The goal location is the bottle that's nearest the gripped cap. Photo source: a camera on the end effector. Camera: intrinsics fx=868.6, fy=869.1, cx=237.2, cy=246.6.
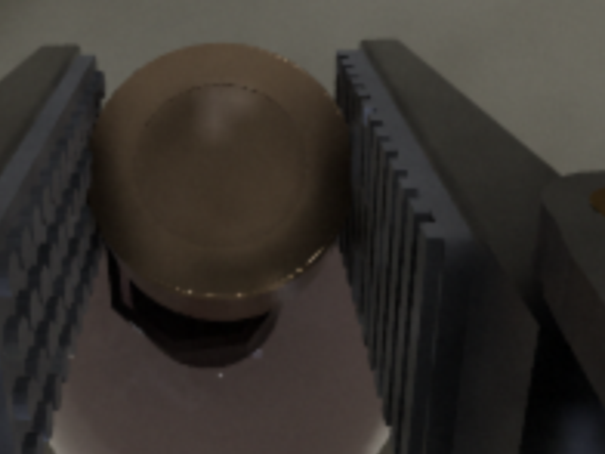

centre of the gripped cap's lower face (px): x=223, y=203
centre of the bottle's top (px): x=197, y=259
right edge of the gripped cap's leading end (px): x=342, y=203
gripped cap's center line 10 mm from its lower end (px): x=221, y=177
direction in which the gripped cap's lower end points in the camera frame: [0.00, 0.24, 0.97]
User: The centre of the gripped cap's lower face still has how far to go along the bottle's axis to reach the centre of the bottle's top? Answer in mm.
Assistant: Unclear when looking along the axis: roughly 0 to 6 mm. A look from the side would settle it.
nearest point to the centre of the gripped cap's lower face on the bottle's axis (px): x=196, y=256
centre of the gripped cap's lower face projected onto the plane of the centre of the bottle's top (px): x=223, y=207
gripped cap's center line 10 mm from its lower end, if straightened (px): x=219, y=179
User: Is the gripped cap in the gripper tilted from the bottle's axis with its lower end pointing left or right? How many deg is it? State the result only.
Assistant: 1.2° left
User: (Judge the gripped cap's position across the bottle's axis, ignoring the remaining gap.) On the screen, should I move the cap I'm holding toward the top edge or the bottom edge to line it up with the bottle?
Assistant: bottom
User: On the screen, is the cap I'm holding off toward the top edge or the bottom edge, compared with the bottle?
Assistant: top
